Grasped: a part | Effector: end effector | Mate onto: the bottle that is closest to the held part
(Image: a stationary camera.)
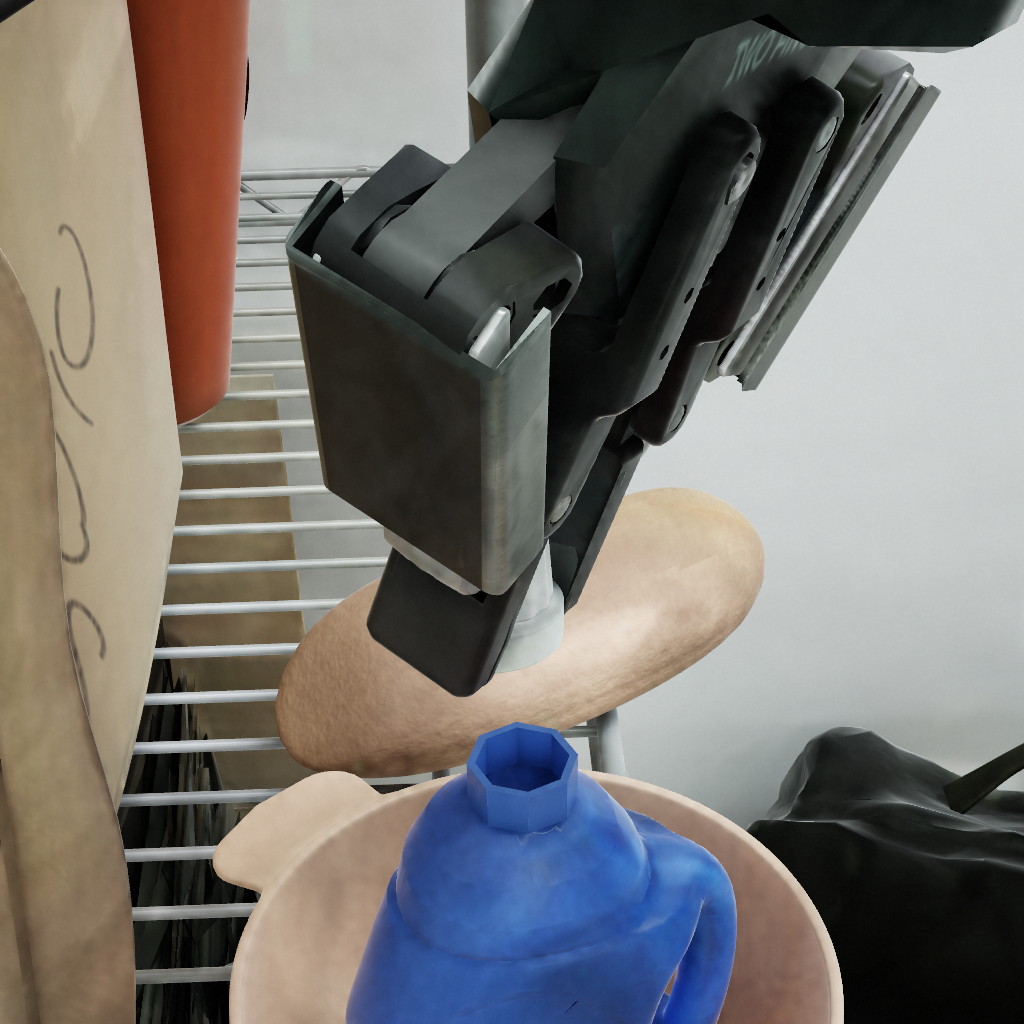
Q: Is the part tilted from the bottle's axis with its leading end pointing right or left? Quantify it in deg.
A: 2° right
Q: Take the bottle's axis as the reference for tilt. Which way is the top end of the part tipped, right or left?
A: It's tipped left.
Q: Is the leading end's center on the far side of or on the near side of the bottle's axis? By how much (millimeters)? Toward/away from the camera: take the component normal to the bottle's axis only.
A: 0 mm
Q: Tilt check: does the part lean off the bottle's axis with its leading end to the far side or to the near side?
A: near side
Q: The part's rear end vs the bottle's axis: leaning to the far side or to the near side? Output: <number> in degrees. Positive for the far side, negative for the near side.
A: 6
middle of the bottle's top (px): (522, 758)
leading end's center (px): (491, 635)
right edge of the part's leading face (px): (564, 631)
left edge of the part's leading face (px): (418, 638)
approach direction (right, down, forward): [0.01, 0.82, 0.57]
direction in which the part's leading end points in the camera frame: [0.05, 0.88, 0.48]
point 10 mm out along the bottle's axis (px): (522, 715)
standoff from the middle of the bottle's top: 28 mm
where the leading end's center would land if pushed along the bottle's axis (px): (494, 759)
